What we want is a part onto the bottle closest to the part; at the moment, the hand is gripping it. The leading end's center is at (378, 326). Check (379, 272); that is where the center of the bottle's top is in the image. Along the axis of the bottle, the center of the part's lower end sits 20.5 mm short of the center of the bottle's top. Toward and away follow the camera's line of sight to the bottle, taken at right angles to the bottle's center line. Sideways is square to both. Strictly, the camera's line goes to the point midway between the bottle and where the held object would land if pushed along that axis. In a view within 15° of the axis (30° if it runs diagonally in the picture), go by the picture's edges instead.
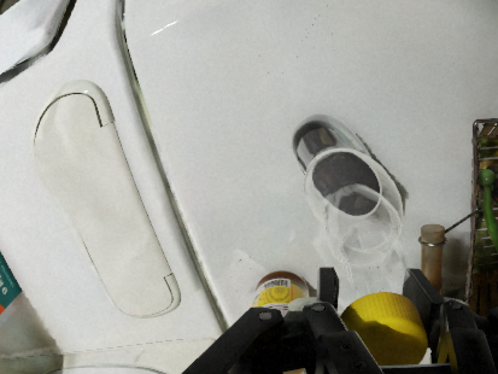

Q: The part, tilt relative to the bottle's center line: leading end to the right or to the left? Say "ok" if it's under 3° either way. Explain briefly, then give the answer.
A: Leading end at (378, 326)
10 mm back along its center line: (382, 342)
If it were straight, that would be at (383, 342)
The difference has a component of 0.2 px to the left
At about 2.54 px/mm, that's 0.2 / 2.54 = 0.1 mm
Its tail end leans asin(0.1 / 10) = 1° that way, so its leading end points to the right
Final answer: ok

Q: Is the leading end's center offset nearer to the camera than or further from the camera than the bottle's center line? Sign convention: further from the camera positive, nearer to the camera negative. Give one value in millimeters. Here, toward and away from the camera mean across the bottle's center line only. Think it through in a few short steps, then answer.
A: Leading end at (378, 326), bottle at (379, 272)
Gap along the axis ≈ 20.5 mm
Pushed straight on, it lands at (370, 297)
Its miss has a component of 21.0 px further from the camera
Scale that way ≈ 1.8 px/mm
Offset = 21.0 / 1.8 = 11.7 mm
Final answer: 11.7

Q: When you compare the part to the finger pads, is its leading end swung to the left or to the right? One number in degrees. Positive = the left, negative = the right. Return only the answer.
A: 1

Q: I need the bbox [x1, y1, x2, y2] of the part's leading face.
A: [337, 291, 418, 355]

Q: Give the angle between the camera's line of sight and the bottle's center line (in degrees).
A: 34°
